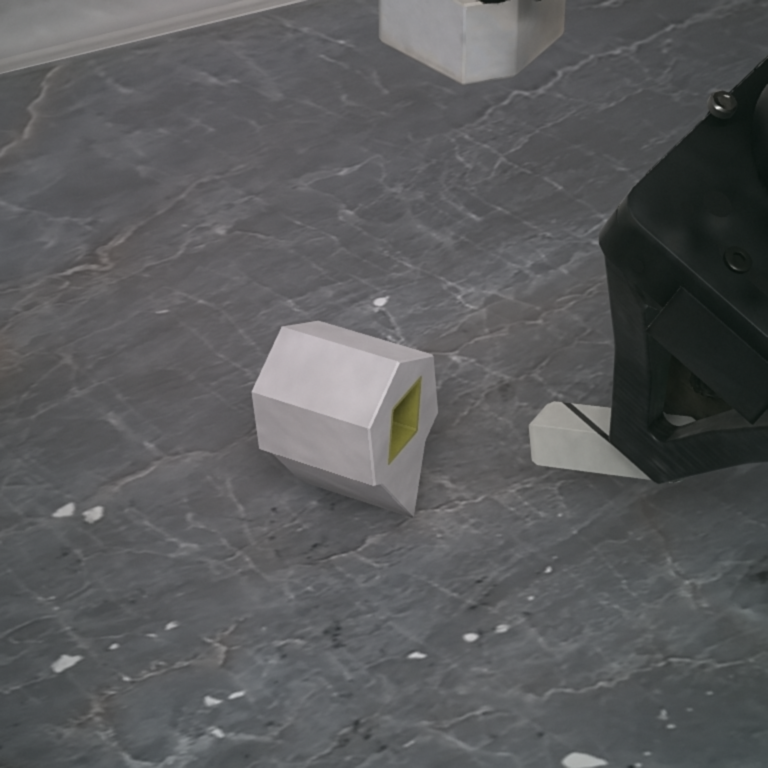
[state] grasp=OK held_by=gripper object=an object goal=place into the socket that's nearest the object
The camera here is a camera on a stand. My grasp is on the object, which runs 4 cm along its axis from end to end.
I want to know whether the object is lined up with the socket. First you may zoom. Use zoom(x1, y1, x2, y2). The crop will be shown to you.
zoom(350, 170, 700, 520)
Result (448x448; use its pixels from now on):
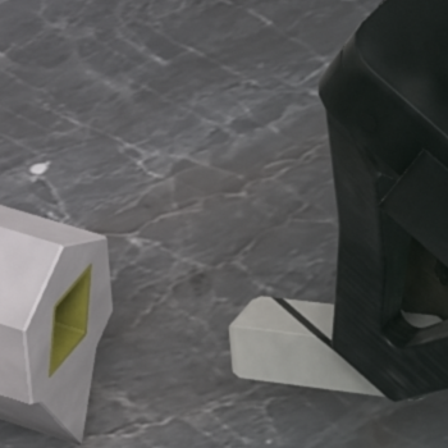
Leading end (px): (241, 335)
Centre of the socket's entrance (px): (70, 320)
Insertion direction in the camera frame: [-0.86, -0.26, 0.43]
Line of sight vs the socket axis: 65°
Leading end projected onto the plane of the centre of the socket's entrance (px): (82, 287)
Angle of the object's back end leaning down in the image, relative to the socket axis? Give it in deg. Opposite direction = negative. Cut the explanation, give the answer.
-9
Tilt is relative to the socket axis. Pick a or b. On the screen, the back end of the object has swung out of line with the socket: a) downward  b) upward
b
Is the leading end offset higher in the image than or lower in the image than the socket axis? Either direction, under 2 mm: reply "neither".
Higher
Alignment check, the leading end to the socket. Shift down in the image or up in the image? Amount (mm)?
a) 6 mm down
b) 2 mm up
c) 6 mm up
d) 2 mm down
a
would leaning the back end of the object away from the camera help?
yes
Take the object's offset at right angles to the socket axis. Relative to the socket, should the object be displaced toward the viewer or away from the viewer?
Toward the viewer
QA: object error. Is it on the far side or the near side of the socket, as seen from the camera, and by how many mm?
Far side, 1 mm
